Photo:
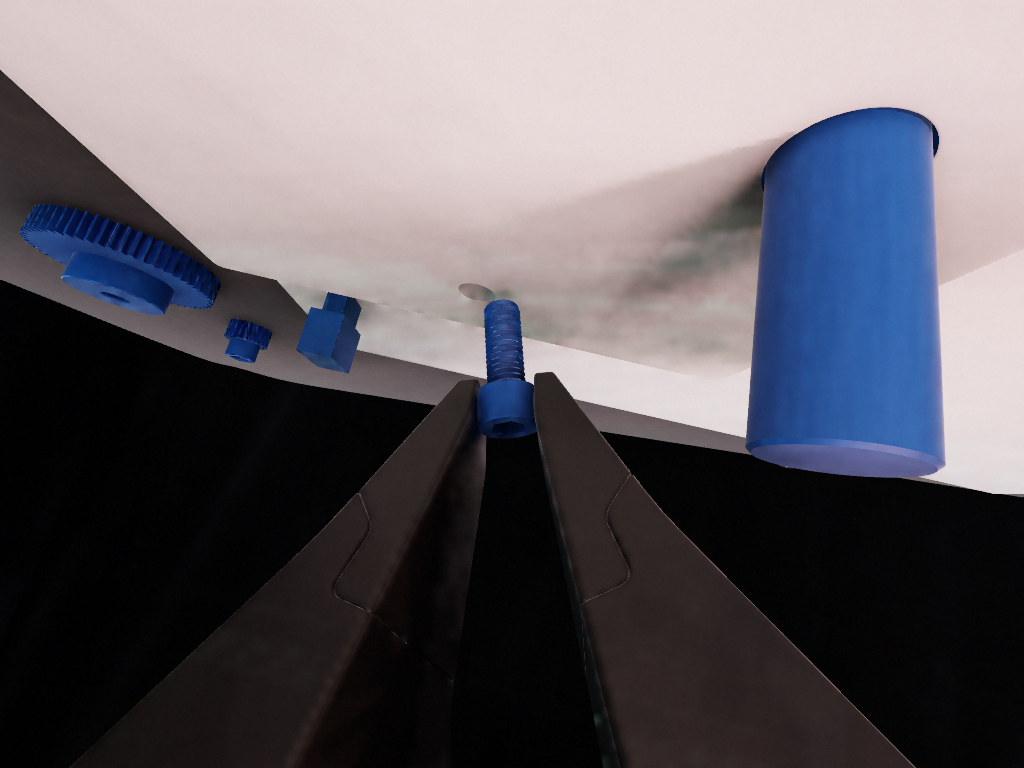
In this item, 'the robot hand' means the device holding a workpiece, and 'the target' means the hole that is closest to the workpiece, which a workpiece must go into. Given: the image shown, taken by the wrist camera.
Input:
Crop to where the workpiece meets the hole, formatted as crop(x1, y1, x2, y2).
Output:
crop(370, 210, 630, 470)
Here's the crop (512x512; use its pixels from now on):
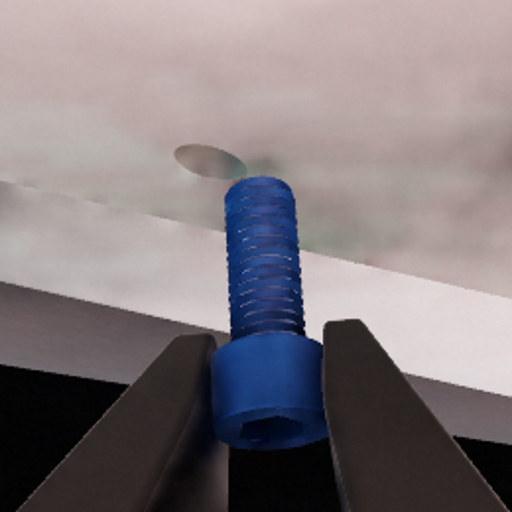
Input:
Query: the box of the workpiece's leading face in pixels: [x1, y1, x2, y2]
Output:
[224, 176, 294, 217]
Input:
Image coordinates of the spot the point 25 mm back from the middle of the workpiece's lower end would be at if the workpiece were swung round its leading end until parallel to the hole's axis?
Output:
[211, 408]
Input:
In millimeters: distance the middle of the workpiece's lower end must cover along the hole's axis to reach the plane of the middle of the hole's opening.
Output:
6 mm
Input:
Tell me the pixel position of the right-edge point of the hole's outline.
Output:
[245, 173]
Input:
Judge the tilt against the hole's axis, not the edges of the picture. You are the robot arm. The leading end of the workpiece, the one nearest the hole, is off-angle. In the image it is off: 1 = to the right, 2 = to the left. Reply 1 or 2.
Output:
2
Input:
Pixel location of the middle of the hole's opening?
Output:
[210, 163]
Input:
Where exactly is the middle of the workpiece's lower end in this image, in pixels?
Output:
[259, 197]
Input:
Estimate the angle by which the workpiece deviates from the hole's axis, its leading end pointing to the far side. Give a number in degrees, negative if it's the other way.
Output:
+14
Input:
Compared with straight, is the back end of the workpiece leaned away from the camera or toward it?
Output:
Toward the camera
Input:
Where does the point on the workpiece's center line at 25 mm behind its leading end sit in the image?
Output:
[272, 399]
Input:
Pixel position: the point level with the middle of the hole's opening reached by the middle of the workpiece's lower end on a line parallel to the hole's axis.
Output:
[270, 152]
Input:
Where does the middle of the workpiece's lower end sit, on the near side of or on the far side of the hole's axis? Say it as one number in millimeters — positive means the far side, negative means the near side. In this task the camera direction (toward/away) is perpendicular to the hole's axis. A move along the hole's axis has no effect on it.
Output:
-7
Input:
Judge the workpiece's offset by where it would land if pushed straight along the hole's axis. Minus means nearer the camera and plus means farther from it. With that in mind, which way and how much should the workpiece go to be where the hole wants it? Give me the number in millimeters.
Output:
+7 mm
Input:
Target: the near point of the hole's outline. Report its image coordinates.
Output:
[212, 148]
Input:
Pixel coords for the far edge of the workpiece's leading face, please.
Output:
[255, 217]
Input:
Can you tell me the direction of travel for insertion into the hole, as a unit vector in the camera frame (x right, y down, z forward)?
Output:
[0.20, -0.95, 0.25]
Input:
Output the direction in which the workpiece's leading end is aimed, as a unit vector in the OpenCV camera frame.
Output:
[-0.06, -0.90, 0.43]
